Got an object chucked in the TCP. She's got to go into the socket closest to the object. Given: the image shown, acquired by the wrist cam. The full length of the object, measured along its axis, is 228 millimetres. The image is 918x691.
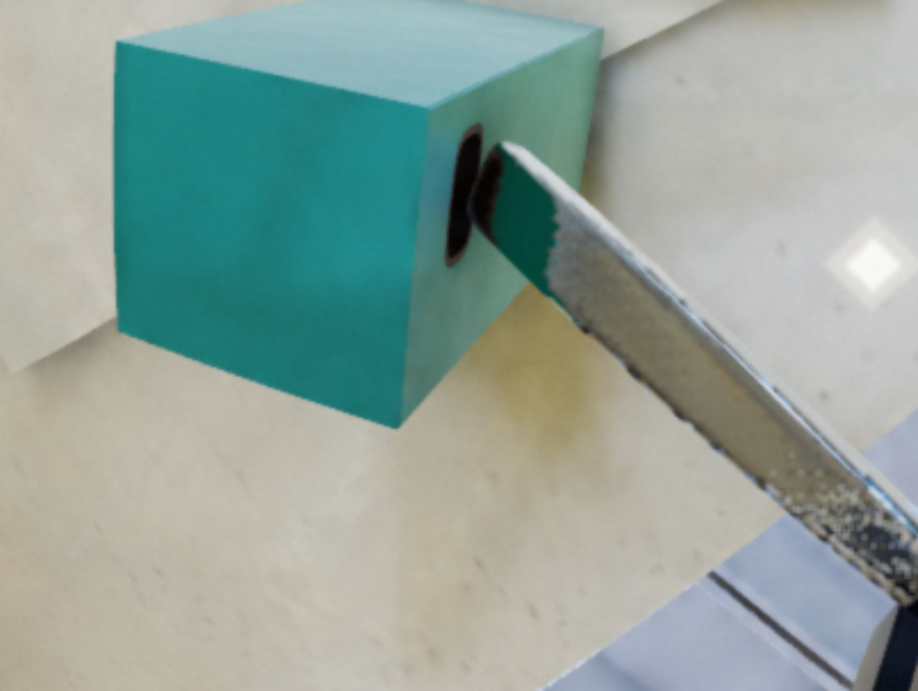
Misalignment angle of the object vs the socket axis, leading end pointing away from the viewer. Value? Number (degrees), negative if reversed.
22

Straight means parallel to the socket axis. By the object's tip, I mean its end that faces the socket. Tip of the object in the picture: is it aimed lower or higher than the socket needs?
higher

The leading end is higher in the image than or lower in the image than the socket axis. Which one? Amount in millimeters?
4.1 mm higher

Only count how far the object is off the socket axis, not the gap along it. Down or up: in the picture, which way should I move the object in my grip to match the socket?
down

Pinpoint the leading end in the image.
(484, 173)

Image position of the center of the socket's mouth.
(463, 196)

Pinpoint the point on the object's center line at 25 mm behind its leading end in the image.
(590, 272)

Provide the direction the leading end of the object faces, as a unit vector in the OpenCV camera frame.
[-0.67, -0.56, 0.48]

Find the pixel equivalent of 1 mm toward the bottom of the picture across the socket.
6.6

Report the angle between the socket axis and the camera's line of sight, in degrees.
71

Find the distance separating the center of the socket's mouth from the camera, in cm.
15.0 cm

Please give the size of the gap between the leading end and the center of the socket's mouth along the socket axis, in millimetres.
2.0

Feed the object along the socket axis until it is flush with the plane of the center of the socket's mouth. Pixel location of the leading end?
(472, 170)
